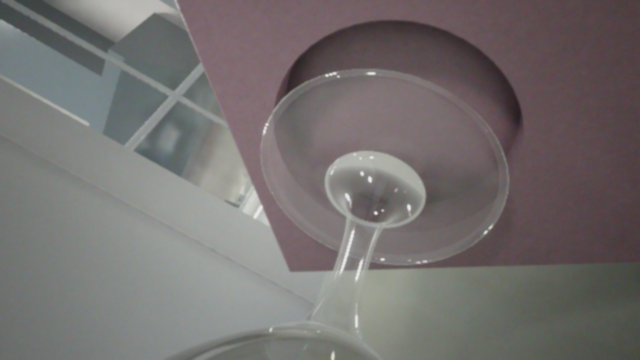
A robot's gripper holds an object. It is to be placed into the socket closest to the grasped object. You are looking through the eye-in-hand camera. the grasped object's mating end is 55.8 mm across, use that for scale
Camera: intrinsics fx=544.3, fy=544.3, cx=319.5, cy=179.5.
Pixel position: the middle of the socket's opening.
(392,140)
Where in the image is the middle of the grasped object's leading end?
(378,176)
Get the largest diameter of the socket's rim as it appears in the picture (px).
252 px
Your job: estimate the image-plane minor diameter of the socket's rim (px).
210 px
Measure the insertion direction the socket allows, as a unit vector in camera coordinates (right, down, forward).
[0.23, -0.60, 0.77]
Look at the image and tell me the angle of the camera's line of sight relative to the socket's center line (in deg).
34°
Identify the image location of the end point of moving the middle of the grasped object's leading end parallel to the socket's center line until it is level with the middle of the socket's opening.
(382,158)
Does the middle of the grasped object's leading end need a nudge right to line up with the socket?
yes
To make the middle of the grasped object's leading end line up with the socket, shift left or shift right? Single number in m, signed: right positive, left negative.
+0.0010
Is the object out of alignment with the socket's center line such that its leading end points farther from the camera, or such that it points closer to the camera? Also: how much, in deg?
closer, 4°
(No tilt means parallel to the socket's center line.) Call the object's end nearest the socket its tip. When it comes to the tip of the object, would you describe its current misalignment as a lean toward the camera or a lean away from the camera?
Toward
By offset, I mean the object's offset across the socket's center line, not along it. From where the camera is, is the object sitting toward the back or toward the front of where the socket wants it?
back
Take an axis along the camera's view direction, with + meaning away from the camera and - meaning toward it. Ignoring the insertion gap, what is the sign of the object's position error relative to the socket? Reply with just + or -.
+
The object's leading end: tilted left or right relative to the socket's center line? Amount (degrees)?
right, 2°
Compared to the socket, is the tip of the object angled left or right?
Right.
